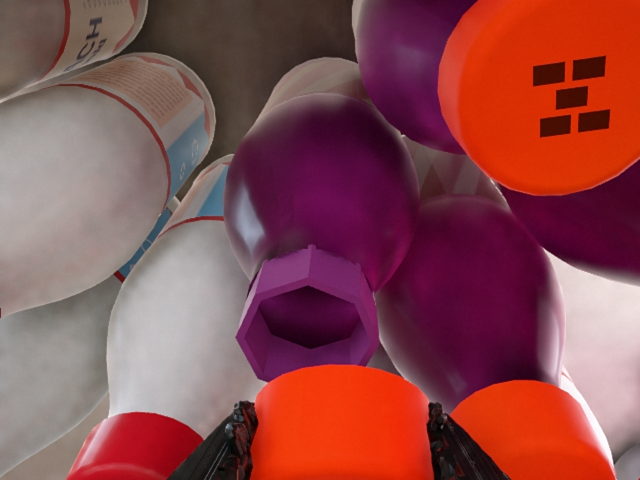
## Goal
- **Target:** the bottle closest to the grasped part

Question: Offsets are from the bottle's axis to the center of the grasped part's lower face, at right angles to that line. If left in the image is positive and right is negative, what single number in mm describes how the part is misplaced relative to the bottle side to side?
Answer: -6.5 mm
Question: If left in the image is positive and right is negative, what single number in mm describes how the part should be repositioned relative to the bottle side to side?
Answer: +6.5 mm
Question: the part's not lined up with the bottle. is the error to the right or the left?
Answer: to the right
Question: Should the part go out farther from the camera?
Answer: No
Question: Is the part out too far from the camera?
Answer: Yes
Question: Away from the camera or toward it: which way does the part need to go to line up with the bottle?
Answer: toward
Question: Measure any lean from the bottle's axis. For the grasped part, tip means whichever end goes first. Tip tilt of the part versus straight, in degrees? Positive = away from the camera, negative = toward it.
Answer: -18°
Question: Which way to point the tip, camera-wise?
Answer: Away from the camera.
